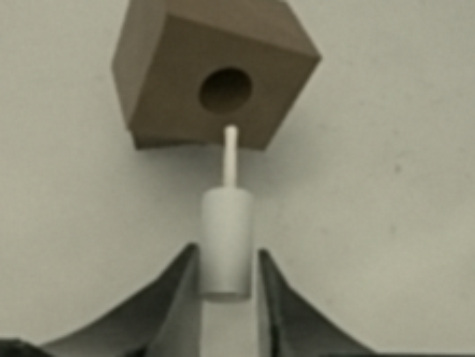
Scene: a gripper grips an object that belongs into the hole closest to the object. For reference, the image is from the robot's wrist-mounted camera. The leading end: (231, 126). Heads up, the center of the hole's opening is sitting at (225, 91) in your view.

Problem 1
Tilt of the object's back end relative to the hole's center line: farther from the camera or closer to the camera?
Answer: Farther
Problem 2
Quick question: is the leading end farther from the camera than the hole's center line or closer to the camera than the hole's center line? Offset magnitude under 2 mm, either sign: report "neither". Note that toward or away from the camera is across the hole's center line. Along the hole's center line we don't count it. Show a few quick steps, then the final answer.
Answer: Leading end at (231, 126), hole at (225, 91)
Gap along the axis ≈ 20.6 mm
Pushed straight in, it lands at (214, 86)
Its miss has a component of 9.2 px closer to the camera
Scale that way ≈ 2.29 px/mm
Offset = 9.2 / 2.29 = 4.0 mm
Answer: Closer
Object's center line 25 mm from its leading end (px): (228, 198)
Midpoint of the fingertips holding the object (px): (227, 240)
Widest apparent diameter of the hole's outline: 56 px
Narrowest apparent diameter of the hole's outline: 44 px
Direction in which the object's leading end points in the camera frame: [0.01, -0.95, 0.31]
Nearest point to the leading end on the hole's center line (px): (243, 131)
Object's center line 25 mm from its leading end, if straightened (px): (254, 183)
